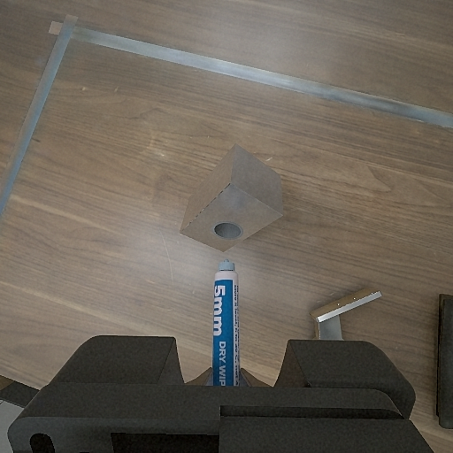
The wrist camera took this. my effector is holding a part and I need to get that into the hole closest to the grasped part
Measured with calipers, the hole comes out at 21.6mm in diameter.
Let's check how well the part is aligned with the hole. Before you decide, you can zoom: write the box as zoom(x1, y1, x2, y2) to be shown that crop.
zoom(170, 220, 320, 370)
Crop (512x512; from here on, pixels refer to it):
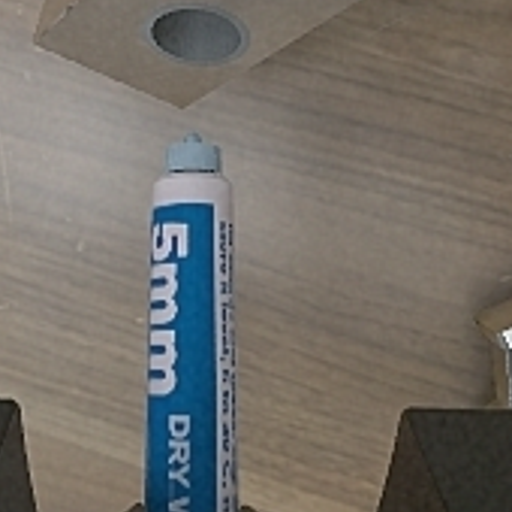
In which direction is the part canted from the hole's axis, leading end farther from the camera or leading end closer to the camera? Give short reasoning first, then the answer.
If it were straight, the part would be seen about 63° from end-on
It's seen about 73° from end-on
Its rear end leans 73 - 63 = 10° farther from the camera, so its leading end points closer to the camera
Answer: closer
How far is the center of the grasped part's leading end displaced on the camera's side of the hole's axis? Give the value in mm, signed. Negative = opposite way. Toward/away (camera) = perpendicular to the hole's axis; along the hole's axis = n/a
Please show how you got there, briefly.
Leading end at (193, 132), hole at (195, 36)
Gap along the axis ≈ 22.0 mm
Pushed straight in, it lands at (202, 52)
Its miss has a component of 15.0 px farther from the camera
Scale that way ≈ 2.31 px/mm
Offset = 15.0 / 2.31 = 6.5 mm
Answer: -6.5
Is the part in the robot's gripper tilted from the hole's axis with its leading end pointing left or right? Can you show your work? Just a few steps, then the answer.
Leading end at (193, 132)
50 mm back along its center line: (192, 376)
If it were straight, that would be at (165, 370)
The difference has a component of 28.2 px right
At about 5.15 px/mm, that's 28.2 / 5.15 = 5.5 mm
Its rear end leans asin(5.5 / 50) = 6° that way, so its leading end points left
Answer: left
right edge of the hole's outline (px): (240, 41)
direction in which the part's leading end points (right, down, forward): [0.00, -0.90, 0.43]
